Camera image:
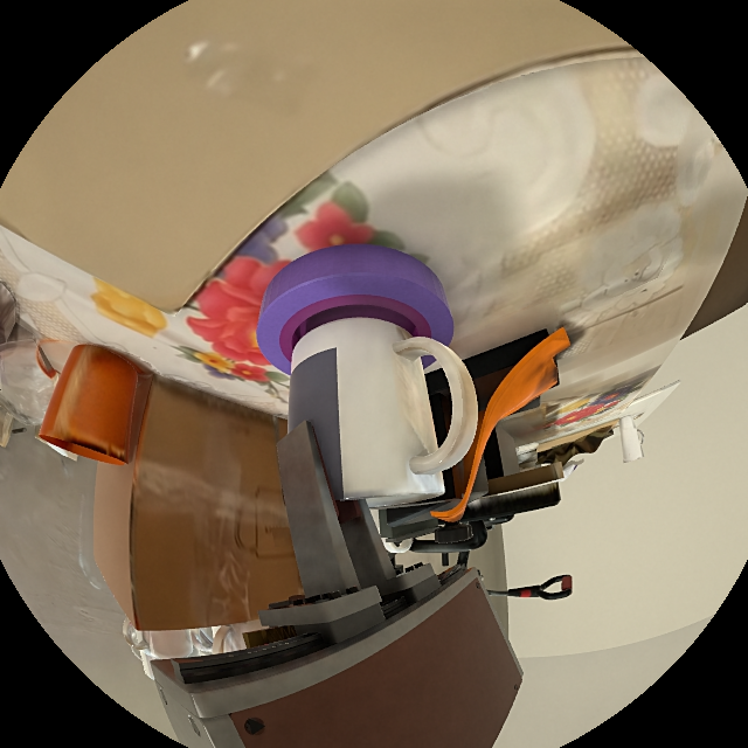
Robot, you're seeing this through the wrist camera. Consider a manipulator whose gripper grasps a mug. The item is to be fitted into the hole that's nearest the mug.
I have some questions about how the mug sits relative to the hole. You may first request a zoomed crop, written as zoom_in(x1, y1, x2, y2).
zoom_in(200, 240, 480, 520)
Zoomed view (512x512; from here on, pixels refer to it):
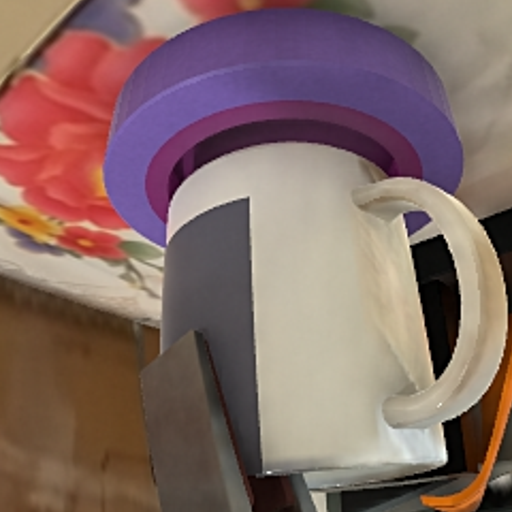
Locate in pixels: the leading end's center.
[283, 208]
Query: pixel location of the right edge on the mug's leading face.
[388, 202]
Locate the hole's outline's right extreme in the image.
[399, 191]
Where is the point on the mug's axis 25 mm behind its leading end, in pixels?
[288, 271]
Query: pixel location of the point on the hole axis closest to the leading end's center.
[285, 203]
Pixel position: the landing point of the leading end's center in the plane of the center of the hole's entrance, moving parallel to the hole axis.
[283, 201]
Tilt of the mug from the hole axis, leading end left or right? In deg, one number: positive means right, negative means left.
-1
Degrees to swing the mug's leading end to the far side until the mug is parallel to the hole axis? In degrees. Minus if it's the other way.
-2
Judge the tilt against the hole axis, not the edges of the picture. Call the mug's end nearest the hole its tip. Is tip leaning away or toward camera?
away
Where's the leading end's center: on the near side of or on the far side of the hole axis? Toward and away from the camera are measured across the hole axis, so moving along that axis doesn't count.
far side
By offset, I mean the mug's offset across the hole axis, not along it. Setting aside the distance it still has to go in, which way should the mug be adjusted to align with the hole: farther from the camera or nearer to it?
Nearer
